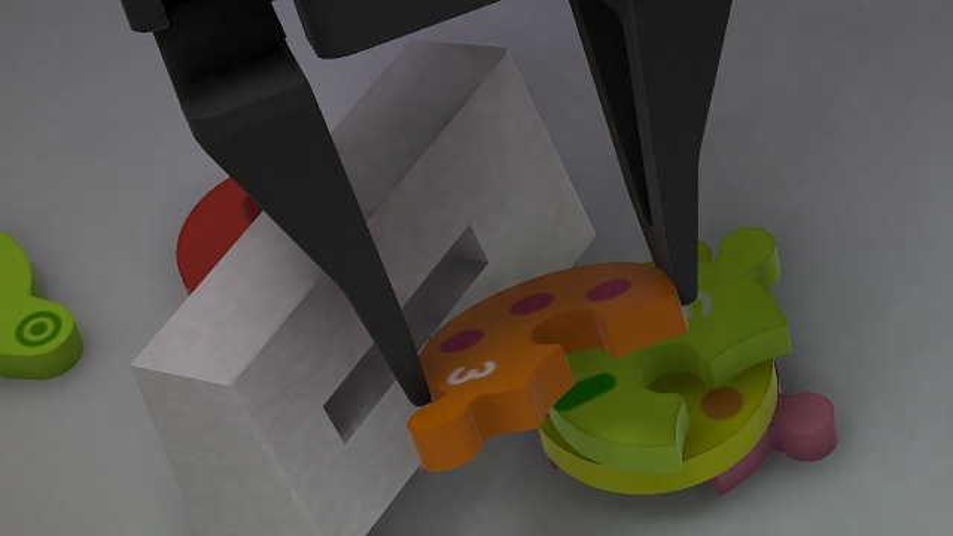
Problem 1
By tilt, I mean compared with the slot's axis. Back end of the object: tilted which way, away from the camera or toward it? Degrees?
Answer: Toward the camera, 6°

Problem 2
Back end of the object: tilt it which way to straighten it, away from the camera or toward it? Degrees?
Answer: Away from the camera, 6°

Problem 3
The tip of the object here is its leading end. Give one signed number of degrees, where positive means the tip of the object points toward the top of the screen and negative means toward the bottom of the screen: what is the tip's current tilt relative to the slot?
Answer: -4

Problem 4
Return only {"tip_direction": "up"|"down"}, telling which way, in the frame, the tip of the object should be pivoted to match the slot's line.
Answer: {"tip_direction": "up"}

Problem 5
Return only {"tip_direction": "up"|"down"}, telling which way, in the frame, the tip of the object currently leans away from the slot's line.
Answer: {"tip_direction": "down"}

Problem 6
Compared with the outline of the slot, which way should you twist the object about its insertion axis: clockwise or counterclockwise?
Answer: Twist it counterclockwise.

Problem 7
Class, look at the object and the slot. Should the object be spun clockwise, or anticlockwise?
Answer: anticlockwise

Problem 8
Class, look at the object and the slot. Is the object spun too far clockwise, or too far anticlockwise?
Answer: clockwise
